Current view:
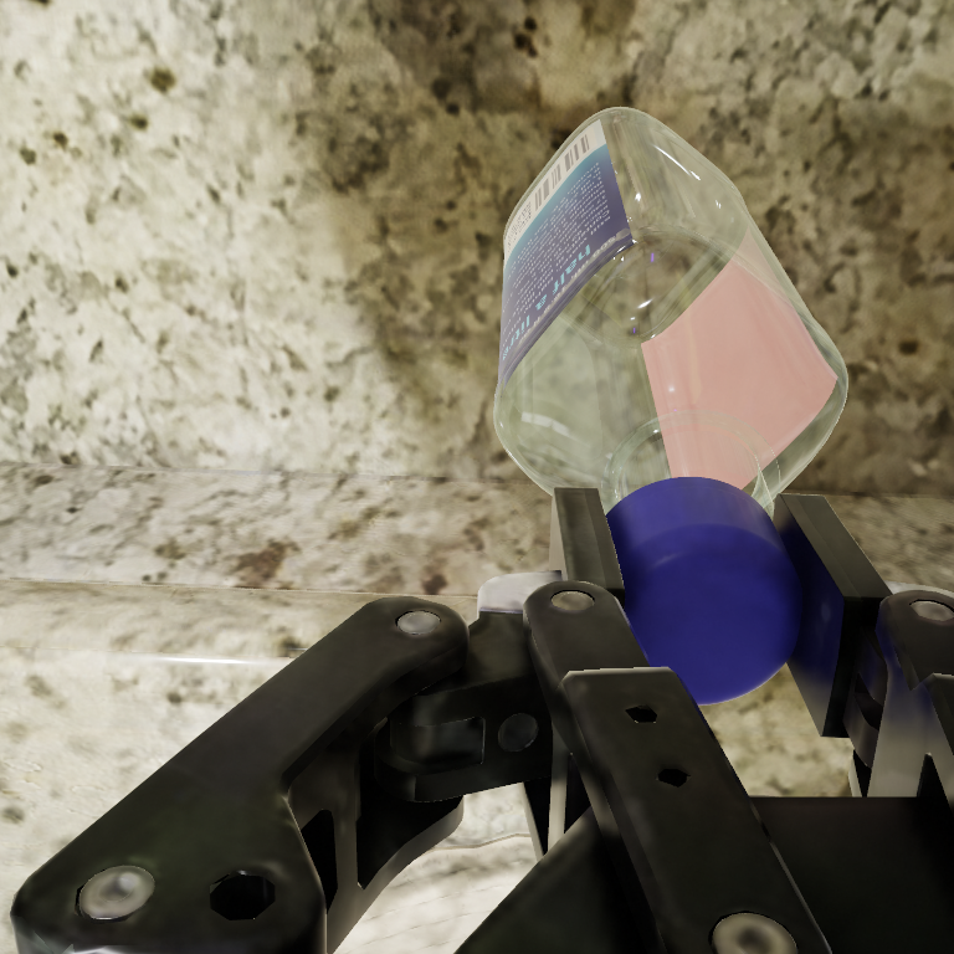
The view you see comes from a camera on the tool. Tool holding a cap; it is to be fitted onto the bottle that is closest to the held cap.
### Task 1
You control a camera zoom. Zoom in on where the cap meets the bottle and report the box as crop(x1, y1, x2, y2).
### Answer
crop(440, 370, 840, 770)
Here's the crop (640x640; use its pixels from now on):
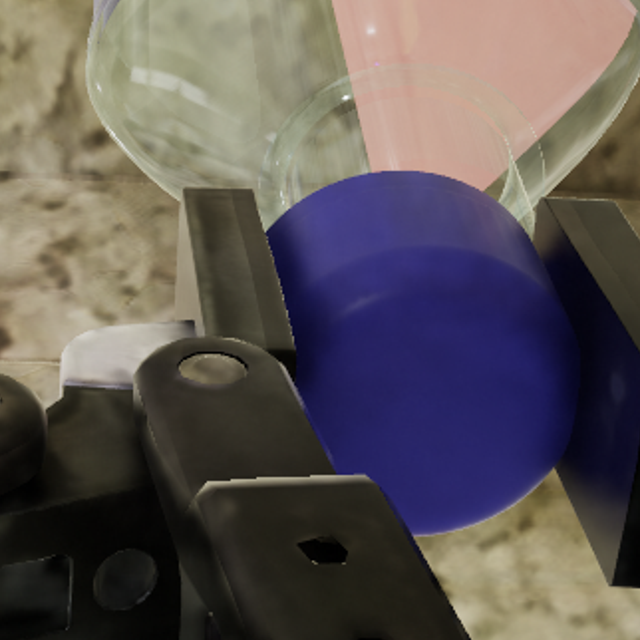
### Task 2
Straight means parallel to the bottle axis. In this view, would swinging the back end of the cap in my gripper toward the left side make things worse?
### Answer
No
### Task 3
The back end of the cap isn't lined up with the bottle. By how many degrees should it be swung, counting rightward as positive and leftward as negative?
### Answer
-3°
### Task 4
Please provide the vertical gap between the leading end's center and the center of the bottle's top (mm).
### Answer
7.3 mm
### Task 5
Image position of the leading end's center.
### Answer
(388, 309)
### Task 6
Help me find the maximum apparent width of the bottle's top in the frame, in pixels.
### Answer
249 px
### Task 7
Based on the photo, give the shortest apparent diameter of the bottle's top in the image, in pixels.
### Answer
200 px
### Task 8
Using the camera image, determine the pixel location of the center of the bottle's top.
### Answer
(418, 263)
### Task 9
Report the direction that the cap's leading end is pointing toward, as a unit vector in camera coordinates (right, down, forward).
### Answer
[0.02, -0.41, 0.91]
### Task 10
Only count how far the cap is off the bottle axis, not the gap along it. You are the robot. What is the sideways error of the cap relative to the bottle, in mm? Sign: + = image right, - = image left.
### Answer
-4.1 mm
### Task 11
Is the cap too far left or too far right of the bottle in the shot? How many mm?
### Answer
Left, 4.1 mm
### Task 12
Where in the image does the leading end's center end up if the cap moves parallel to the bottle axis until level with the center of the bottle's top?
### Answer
(379, 268)
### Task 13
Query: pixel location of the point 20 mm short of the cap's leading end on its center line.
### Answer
(423, 417)
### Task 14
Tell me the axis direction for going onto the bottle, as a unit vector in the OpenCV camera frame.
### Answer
[0.04, -0.52, 0.86]
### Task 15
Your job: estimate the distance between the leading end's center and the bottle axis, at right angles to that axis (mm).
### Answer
4.1 mm
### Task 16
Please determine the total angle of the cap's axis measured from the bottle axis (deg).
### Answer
7°
